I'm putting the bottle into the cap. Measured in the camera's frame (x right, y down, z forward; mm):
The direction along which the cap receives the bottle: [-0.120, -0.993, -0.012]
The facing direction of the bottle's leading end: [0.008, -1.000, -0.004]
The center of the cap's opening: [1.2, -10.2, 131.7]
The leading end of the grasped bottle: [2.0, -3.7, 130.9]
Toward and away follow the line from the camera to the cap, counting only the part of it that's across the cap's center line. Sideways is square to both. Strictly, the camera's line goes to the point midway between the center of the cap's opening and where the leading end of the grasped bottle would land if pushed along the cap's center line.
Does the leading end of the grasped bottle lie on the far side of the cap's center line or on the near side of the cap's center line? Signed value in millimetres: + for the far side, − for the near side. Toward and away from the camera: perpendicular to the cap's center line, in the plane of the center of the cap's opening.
-1
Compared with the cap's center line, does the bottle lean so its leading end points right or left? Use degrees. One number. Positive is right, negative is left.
7
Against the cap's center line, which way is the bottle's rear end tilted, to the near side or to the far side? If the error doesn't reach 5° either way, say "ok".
ok
